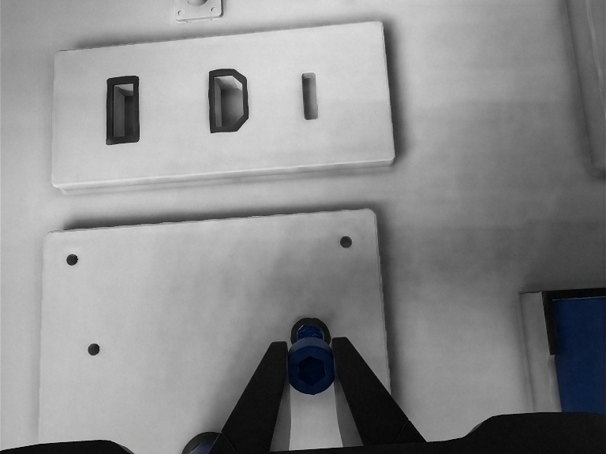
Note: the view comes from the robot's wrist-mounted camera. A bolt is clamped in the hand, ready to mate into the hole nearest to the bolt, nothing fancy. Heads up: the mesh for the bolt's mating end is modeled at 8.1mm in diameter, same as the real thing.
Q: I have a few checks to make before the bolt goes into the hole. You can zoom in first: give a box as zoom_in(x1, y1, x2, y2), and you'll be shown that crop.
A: zoom_in(250, 300, 350, 400)
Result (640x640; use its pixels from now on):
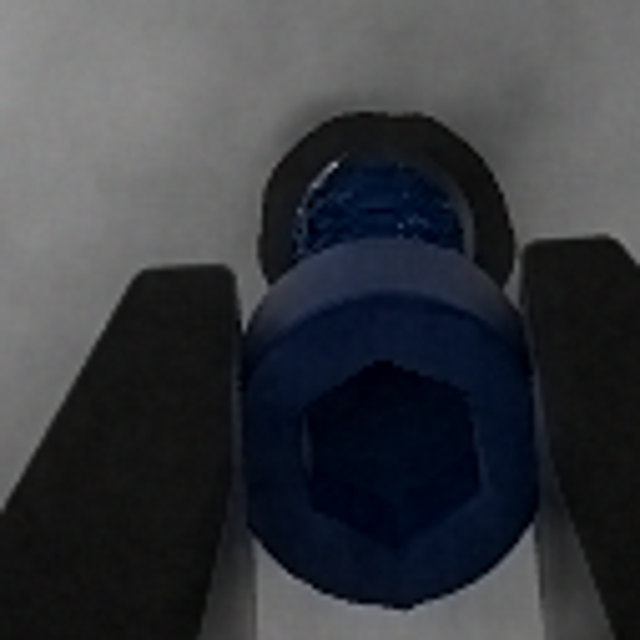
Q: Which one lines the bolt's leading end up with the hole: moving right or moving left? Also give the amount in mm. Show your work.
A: Leading end at [377, 242], hole at [384, 238]
Gap along the axis ≈ 3.1 mm
Pushed straight in, it lands at [381, 239]
Its miss has a component of 3.4 px left
Scale that way ≈ 20.5 px/mm
Offset = 3.4 / 20.5 = 0.2 mm
=> 0.2 mm right
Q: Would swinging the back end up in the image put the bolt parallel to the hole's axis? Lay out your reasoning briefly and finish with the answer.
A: Leading end at [377, 242]
20 mm back along its center line: [385, 384]
If it were straight, that would be at [348, 266]
The difference has a component of 119.0 px down in the image
At about 24.77 px/mm, that's 119.0 / 24.77 = 4.8 mm
Its back end leans asin(4.8 / 20) = 14° that way, so its leading end points up in the image
=> yes
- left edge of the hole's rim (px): [294, 238]
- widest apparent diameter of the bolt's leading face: 174 px
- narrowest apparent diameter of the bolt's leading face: 167 px
